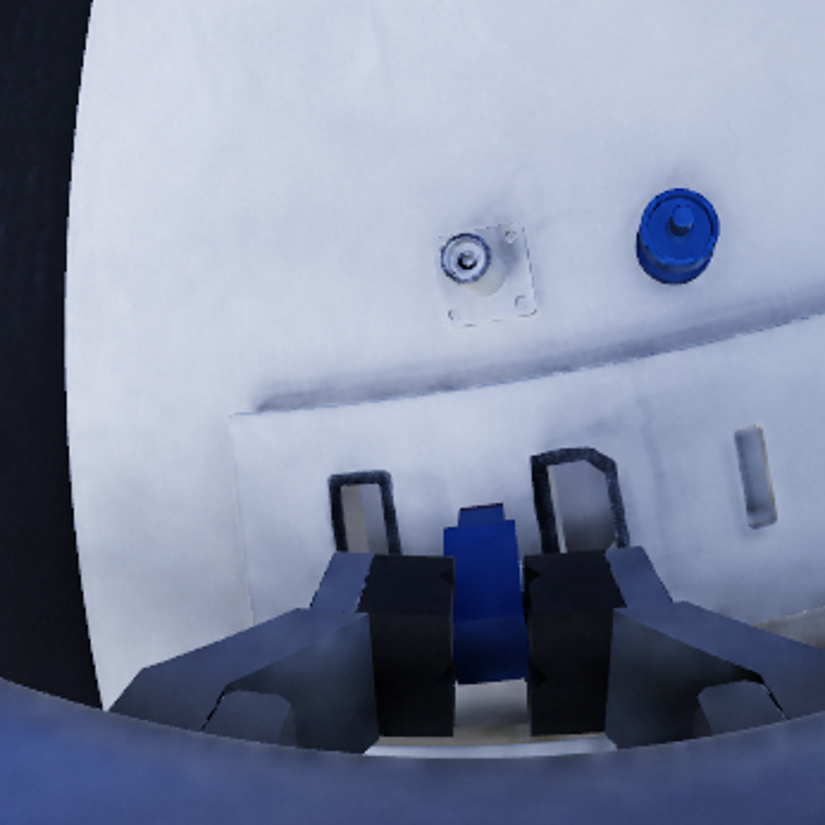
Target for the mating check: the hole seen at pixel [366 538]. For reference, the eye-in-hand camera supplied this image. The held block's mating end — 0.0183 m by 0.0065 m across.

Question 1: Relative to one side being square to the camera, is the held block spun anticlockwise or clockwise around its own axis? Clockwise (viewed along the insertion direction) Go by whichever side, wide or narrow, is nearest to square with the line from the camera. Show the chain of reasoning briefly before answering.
Across its leading end, its midline runs from (467, 561) to (511, 555)
Square to the camera, that would run from (467, 558) to (511, 558)
So it's rolled about 7° anticlockwise
Answer: Anticlockwise

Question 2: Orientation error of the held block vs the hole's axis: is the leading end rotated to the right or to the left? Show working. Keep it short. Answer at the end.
Leading end at (489, 558)
20 mm back along its center line: (490, 624)
If it were straight, that would be at (459, 590)
The difference has a component of 29.3 px to the right
At about 8.01 px/mm, that's 29.3 / 8.01 = 3.7 mm
Its tail end leans asin(3.7 / 20) = 11° that way, so its leading end points to the left
Answer: Left

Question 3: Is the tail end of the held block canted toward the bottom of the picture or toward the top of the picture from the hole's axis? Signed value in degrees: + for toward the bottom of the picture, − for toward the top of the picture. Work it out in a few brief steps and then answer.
Leading end at (489, 558)
20 mm back along its center line: (490, 624)
If it were straight, that would be at (459, 590)
The difference has a component of 34.8 px toward the bottom of the picture
At about 7.3 px/mm, that's 34.8 / 7.3 = 4.8 mm
Its tail end leans asin(4.8 / 20) = 14° that way, so its leading end points toward the top of the picture
Answer: 14

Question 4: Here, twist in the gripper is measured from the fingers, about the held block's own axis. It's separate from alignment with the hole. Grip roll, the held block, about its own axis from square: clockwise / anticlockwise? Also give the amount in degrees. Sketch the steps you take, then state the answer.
Across its leading end, its midline runs from (467, 561) to (511, 555)
Square in the fingers, that would run from (467, 558) to (511, 558)
So it's rolled about 7° anticlockwise
Answer: 7 degrees anticlockwise

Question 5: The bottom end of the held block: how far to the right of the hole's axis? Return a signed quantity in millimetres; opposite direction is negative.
23.5

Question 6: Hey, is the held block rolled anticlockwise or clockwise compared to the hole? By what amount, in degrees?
2 degrees clockwise

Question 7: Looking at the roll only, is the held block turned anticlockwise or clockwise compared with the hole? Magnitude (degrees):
2 degrees clockwise
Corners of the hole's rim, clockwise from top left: (338, 485), (379, 482), (395, 589), (353, 590)
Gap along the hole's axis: 10.8 mm
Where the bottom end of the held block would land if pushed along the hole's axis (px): (501, 545)
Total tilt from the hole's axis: 17 degrees
